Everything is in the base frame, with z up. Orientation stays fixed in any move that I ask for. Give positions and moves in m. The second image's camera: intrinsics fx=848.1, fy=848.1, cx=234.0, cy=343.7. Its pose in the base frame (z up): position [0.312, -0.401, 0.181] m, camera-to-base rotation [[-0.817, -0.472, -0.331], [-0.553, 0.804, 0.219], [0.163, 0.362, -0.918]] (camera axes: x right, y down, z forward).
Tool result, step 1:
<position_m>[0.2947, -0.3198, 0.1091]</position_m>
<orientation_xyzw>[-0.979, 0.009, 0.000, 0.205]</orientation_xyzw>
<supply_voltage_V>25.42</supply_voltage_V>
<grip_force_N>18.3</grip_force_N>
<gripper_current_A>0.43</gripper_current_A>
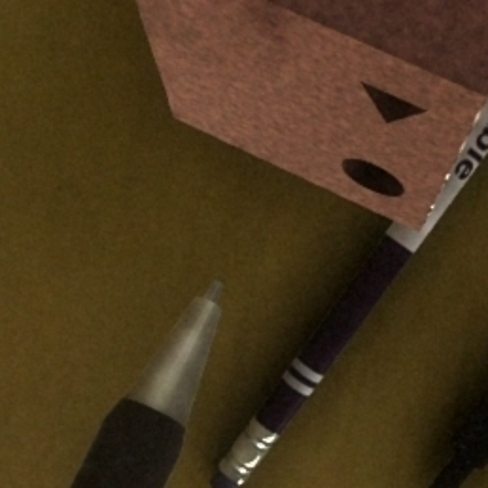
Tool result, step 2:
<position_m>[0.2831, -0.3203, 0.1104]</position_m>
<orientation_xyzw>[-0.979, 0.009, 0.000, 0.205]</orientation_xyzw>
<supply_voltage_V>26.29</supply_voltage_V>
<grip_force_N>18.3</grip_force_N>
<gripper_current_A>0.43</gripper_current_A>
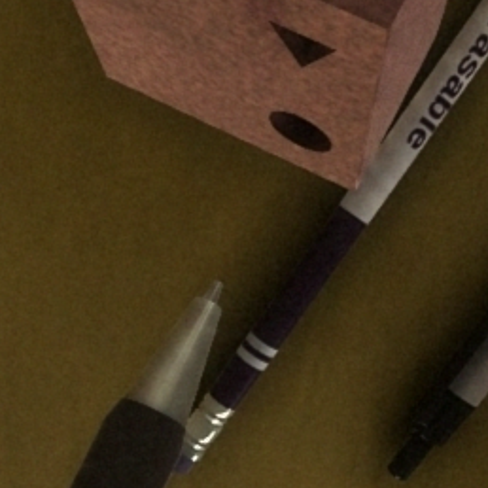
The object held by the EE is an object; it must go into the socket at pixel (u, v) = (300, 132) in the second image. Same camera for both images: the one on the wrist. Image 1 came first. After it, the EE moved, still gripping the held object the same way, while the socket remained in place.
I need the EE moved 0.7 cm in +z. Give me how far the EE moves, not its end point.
[0.0000, 0.0000, 0.0070]
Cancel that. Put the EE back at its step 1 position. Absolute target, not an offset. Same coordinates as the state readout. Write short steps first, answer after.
Now at [0.2831, -0.3203, 0.1104]
Move by [0.0116, 0.0005, -0.0013]
x: 0.2831 + 0.0116 = 0.2947
y: -0.3203 + 0.0005 = -0.3198
z: 0.1104 - 0.0013 = 0.1091
Answer: [0.2947, -0.3198, 0.1091]
